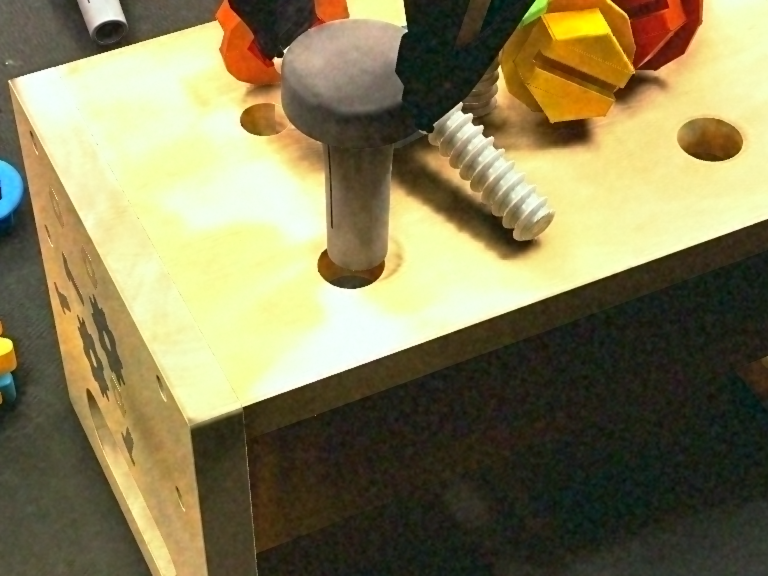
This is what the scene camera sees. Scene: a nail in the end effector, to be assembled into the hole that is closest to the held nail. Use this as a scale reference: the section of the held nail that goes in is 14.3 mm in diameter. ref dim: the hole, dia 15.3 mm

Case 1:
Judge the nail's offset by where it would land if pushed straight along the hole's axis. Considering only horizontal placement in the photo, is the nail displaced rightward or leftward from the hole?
It's displaced rightward.
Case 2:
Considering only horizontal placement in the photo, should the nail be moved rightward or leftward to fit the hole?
It should be moved leftward.
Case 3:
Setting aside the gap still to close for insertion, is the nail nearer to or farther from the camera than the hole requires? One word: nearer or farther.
farther
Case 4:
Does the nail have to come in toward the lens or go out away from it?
in
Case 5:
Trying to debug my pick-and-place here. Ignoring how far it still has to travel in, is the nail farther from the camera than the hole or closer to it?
Farther
